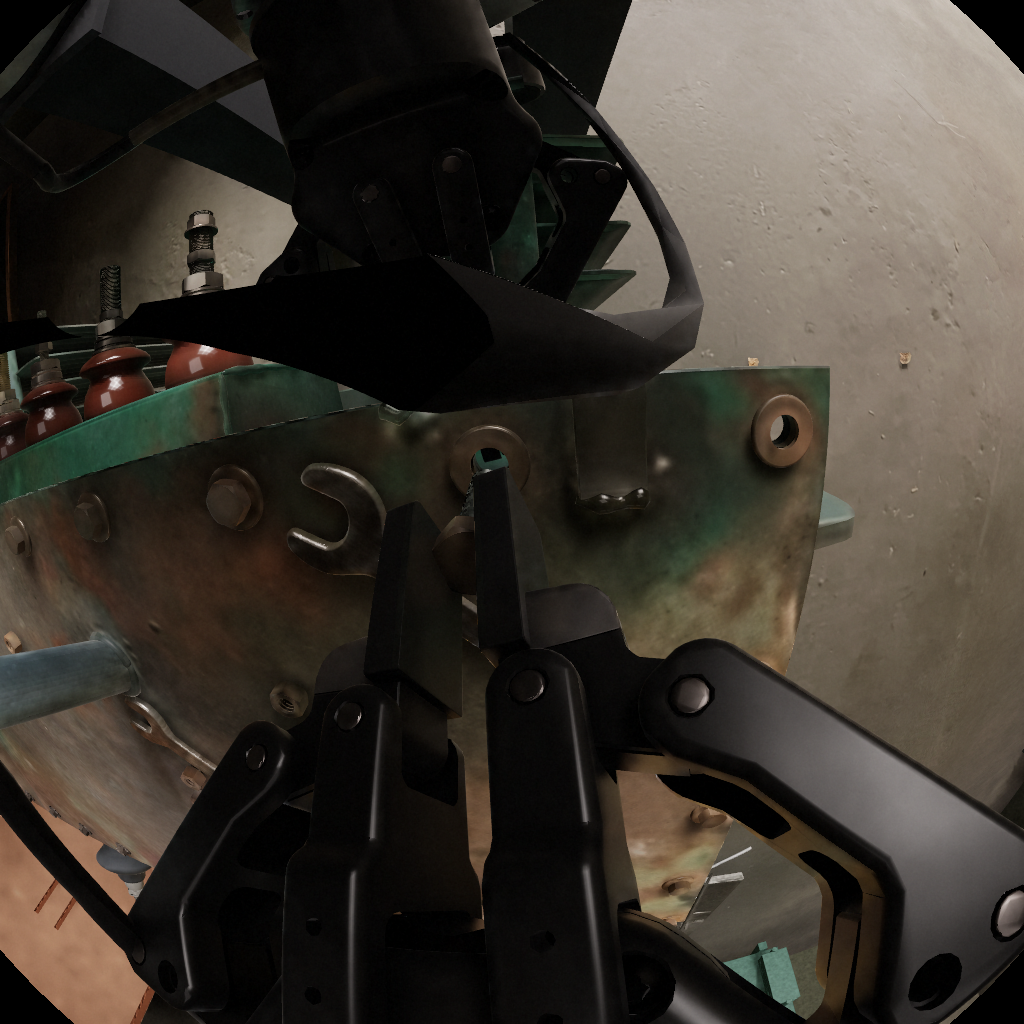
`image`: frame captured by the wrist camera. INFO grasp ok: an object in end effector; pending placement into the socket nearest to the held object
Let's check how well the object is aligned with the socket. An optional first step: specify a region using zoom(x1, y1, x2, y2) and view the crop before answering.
zoom(420, 420, 530, 530)
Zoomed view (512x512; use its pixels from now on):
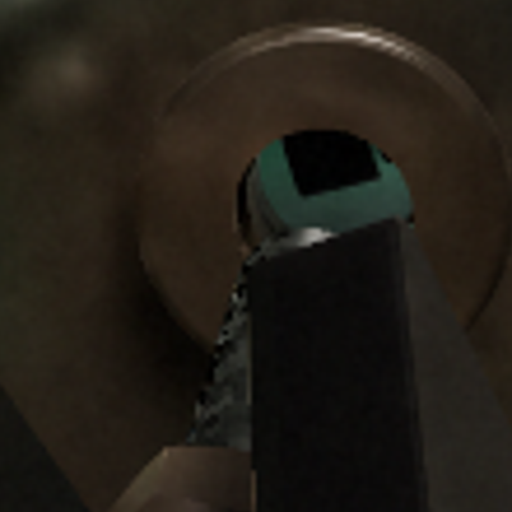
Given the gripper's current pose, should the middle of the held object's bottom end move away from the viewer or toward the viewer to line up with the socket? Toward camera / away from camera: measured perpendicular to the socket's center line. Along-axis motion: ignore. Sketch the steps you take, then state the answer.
Leading end at [308, 294], socket at [322, 215]
Gap along the axis ≈ 3.4 mm
Pushed straight in, it lands at [312, 277]
Its miss has a component of 62.7 px away from the viewer
Scale that way ≈ 15.3 px/mm
Offset = 62.7 / 15.3 = 4.1 mm
Answer: toward
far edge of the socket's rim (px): [301, 298]
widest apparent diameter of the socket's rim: 180 px
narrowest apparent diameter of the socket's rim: 171 px
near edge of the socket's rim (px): [343, 130]
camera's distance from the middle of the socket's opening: 13.5 cm
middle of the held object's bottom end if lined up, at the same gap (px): [318, 231]
